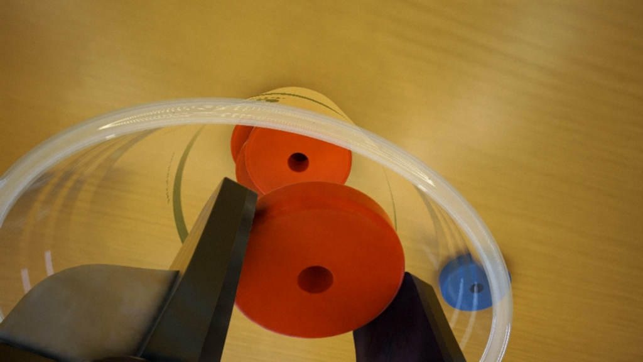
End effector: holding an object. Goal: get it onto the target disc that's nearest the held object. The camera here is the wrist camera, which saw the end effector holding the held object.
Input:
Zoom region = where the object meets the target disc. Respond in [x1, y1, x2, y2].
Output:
[140, 12, 490, 362]
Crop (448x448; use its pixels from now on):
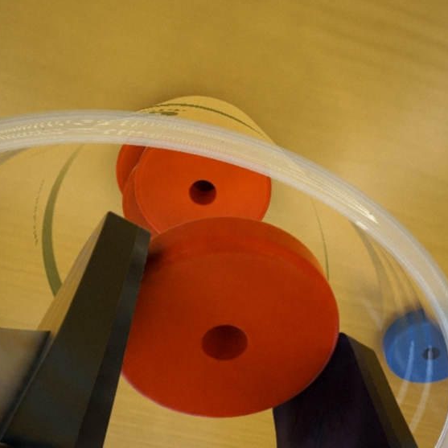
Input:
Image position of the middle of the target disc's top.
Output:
(202, 193)
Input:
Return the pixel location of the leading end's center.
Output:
(222, 306)
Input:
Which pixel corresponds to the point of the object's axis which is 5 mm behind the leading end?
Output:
(223, 325)
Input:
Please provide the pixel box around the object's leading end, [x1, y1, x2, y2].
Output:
[115, 212, 326, 381]
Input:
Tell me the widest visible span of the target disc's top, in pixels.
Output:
137 px
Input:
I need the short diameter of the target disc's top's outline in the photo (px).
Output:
124 px
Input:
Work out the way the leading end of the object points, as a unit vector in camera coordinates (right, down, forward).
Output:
[-0.06, -0.47, 0.88]
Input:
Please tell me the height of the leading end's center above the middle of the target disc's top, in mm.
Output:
47.4 mm
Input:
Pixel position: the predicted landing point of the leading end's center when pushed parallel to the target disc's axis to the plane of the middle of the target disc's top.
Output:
(227, 194)
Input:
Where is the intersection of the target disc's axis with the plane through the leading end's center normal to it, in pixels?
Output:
(184, 304)
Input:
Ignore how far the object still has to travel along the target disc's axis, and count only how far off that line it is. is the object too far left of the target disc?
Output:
no
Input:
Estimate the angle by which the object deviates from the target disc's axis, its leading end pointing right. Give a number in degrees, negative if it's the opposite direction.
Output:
-4
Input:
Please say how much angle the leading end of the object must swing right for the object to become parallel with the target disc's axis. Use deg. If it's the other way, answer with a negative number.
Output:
4
